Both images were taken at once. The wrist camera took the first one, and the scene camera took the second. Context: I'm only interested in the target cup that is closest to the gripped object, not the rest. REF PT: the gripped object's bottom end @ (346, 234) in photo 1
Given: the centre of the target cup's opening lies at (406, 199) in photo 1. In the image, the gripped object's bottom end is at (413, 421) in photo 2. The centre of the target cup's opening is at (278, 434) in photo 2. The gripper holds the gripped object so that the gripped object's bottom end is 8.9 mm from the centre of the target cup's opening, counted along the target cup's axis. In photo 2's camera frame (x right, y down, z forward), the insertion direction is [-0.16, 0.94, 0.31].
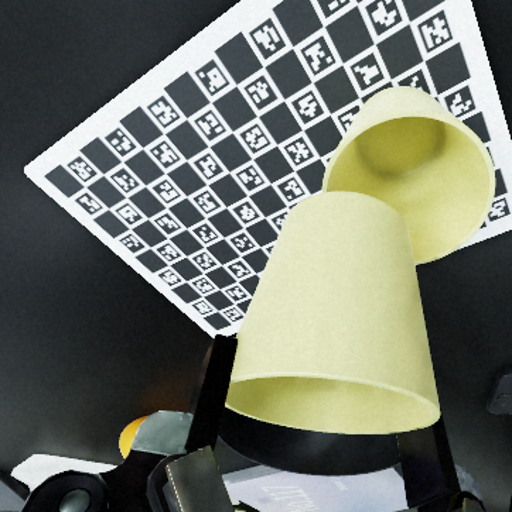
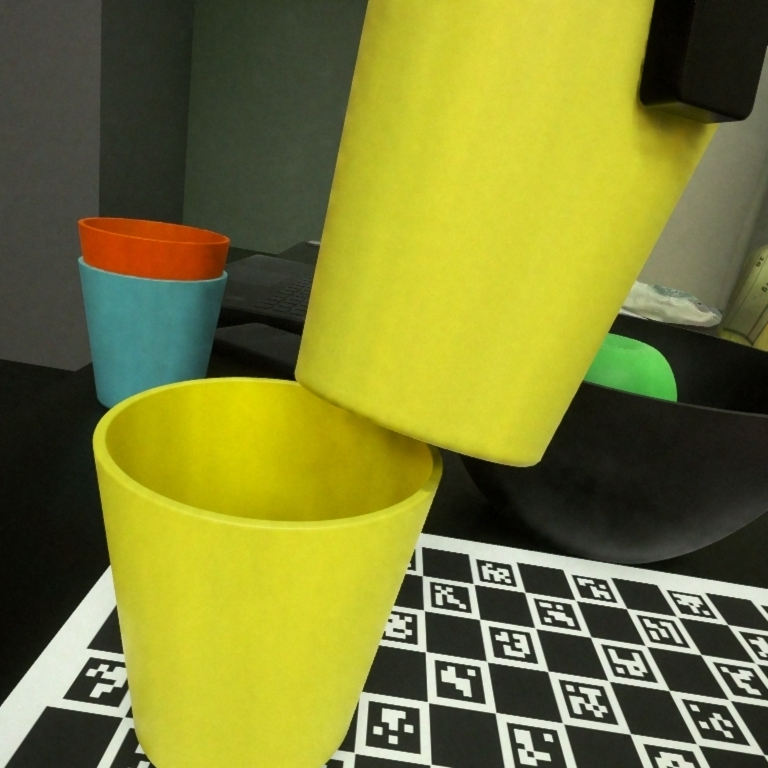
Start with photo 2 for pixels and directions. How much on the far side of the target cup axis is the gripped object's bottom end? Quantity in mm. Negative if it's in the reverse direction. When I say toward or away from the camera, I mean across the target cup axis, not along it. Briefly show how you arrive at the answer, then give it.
Photo 2: leading end at (413, 421), target cup at (278, 434)
Photo 1: leading end at (346, 234), target cup at (406, 199)
Let g be the gap along the axis, d the offset away from photo 2's camera, and s the offset to the right in photo 2
s ≈ 30.4 mm
In photo 2 it looks 5.9 mm out along the axis: 0.91 g + 0.41 d - 0.05 s = 5.9
In photo 1 it looks 11.7 mm out along the axis: 0.48 g + 0.83 d + 0.29 s = 11.7
Solving: g = 8.9 mm, d = -1.7 mm
Answer: -1.7
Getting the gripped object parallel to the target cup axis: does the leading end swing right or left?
Right
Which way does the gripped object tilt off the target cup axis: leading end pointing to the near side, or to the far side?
Near side
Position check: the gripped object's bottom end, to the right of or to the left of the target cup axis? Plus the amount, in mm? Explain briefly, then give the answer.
Leading end at (413, 421), target cup at (278, 434)
Gap along the axis ≈ 8.9 mm
Pushed straight in, it lands at (406, 456)
Its miss has a component of 130.7 px right
Scale that way ≈ 4.3 px/mm
Offset = 130.7 / 4.3 = 30.4 mm
Answer: Right, 30.4 mm
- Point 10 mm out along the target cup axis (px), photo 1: (408, 210)
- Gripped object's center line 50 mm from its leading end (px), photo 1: (335, 332)
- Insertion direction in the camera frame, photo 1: [0.05, -0.65, 0.76]
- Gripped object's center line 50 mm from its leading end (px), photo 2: (488, 210)
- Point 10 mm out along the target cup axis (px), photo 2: (282, 394)
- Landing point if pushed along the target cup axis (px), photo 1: (348, 224)
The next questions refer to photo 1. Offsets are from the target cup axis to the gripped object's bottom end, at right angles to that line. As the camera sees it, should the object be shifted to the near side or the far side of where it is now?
the near side
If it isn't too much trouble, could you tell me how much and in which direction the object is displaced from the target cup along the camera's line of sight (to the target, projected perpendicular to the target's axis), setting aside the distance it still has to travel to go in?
12.9 mm away from the camera
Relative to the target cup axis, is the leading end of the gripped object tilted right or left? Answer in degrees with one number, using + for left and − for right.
-3
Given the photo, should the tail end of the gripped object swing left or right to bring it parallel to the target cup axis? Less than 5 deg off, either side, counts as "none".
none
